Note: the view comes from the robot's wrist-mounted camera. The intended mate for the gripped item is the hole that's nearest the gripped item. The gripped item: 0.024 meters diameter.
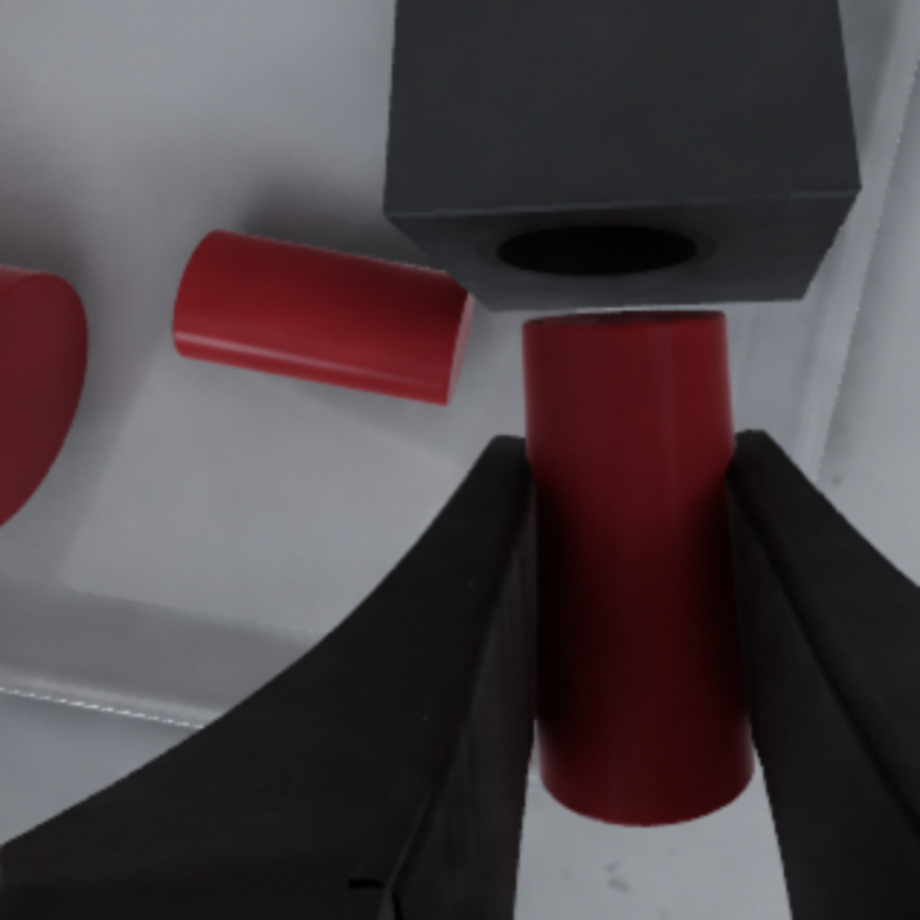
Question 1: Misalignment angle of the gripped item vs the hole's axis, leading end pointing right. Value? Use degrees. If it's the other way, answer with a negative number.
-1
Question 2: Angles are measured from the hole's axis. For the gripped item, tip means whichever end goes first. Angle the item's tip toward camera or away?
away
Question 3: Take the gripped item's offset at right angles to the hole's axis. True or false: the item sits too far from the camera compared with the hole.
False
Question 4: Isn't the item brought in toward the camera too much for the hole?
Yes
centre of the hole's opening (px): (597, 253)
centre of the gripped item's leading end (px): (623, 316)
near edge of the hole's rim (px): (594, 225)
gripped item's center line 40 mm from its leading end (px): (642, 678)
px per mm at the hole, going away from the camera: 2.0
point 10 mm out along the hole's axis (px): (598, 334)
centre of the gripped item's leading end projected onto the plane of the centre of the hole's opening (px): (621, 246)
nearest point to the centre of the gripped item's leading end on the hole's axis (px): (598, 321)
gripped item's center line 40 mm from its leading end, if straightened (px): (635, 708)
